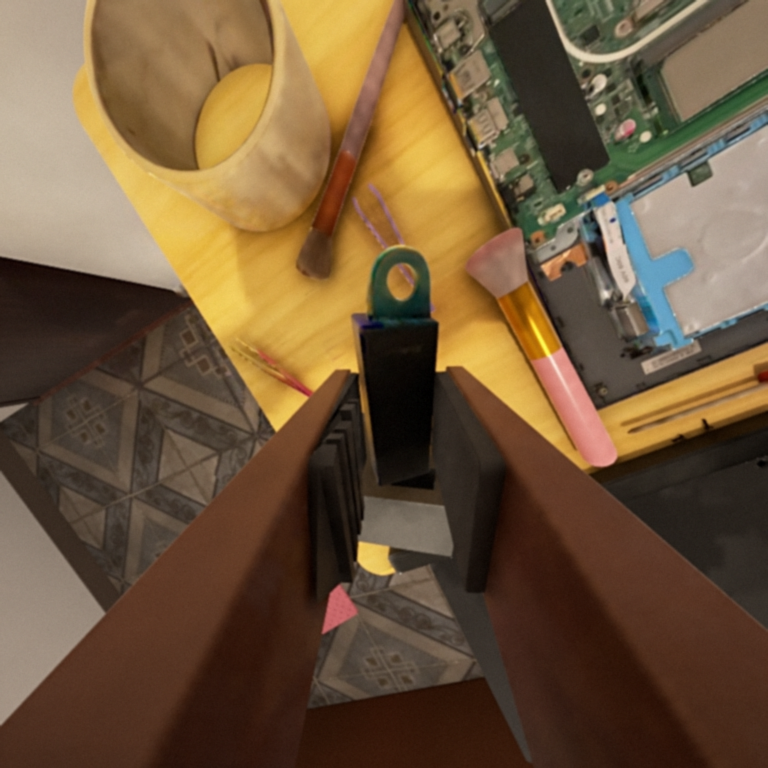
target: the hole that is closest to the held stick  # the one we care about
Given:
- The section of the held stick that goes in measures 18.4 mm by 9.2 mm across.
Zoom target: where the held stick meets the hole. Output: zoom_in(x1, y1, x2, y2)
zoom_in(220, 240, 580, 600)
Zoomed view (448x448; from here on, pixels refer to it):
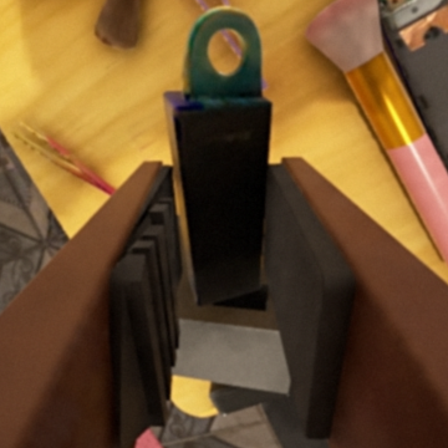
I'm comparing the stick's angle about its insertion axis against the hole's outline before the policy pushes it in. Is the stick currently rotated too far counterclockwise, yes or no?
Yes.
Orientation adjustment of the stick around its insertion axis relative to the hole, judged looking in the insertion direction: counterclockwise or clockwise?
clockwise
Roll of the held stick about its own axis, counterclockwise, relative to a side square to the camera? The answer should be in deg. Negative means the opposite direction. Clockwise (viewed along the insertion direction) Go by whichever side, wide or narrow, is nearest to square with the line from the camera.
+19
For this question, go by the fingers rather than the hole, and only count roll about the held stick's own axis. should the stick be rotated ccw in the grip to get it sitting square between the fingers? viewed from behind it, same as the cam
no
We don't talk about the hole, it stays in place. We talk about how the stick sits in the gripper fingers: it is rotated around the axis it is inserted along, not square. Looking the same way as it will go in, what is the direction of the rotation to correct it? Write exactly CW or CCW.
CW
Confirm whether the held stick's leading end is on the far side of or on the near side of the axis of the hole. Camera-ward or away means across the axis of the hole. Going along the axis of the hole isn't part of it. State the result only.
Near side
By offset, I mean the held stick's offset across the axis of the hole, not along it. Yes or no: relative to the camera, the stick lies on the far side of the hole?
No
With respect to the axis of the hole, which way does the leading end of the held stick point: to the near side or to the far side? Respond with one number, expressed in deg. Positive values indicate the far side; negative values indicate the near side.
0
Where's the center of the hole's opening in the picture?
(237, 294)
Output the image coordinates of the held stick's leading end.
(224, 285)
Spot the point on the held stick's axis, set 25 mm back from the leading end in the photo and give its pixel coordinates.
(223, 217)
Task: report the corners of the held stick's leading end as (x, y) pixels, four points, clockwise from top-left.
(189, 281), (247, 265), (261, 290), (197, 309)
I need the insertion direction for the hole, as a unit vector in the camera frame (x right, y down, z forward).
[0.06, 0.84, 0.55]
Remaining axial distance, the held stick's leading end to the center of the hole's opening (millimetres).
12 mm
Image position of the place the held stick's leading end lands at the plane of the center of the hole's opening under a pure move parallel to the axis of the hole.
(225, 312)
